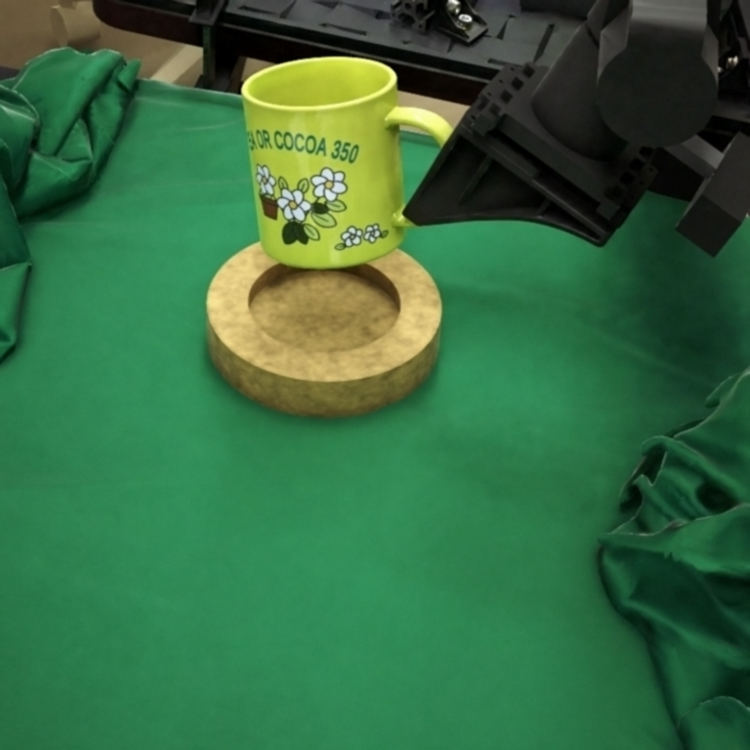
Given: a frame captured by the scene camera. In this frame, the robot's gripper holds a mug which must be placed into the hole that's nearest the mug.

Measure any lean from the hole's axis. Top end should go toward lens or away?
toward
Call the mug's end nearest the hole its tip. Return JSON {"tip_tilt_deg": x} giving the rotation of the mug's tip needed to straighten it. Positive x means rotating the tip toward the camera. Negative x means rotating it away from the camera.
{"tip_tilt_deg": -14.7}
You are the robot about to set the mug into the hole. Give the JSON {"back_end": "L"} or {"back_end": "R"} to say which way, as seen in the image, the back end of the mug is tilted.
{"back_end": "L"}
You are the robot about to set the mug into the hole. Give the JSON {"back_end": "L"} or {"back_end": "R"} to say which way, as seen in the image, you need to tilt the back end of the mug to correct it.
{"back_end": "R"}
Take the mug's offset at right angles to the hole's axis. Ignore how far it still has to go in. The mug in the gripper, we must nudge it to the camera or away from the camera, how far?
Away from the camera, 1.4 mm.
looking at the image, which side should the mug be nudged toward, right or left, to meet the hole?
left
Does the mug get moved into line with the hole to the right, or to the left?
left
